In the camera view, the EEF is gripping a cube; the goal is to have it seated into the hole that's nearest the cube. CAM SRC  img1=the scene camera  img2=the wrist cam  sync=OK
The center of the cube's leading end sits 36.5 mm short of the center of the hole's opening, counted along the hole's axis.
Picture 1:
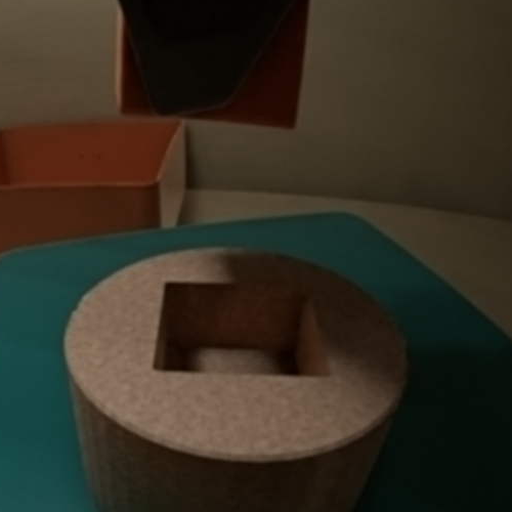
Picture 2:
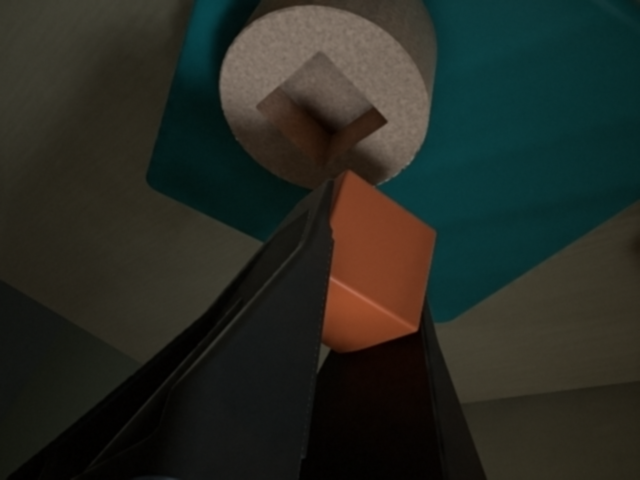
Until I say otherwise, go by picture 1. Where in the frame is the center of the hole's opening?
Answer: (239, 322)
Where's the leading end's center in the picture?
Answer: (196, 107)
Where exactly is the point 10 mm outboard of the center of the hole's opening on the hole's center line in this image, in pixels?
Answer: (242, 276)
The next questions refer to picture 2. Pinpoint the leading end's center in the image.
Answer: (359, 223)
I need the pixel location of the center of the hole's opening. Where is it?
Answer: (320, 114)
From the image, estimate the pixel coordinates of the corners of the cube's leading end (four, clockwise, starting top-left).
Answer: (287, 216), (348, 166), (438, 230), (367, 267)
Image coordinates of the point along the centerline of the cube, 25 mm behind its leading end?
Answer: (334, 302)
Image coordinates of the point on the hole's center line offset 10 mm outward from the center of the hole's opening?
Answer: (313, 133)
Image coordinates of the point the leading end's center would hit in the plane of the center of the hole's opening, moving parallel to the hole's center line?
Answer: (378, 140)
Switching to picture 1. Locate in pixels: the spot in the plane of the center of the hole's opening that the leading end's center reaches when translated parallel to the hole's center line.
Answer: (198, 274)
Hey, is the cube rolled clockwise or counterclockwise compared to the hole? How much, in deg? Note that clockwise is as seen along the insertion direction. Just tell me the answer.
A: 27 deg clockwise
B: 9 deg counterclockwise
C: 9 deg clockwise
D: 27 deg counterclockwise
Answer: B
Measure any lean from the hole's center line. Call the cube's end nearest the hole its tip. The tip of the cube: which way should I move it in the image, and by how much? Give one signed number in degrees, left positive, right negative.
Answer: -6°
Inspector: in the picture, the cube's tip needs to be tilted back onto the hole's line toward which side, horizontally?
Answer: Right
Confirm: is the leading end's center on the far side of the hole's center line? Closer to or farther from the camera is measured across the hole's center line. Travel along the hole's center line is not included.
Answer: Yes
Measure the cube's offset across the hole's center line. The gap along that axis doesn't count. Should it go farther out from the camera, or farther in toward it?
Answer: Farther in toward the camera, 18.0 mm.
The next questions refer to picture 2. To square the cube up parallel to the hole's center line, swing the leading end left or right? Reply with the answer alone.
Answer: Left
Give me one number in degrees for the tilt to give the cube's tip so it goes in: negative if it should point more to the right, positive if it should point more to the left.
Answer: +3°
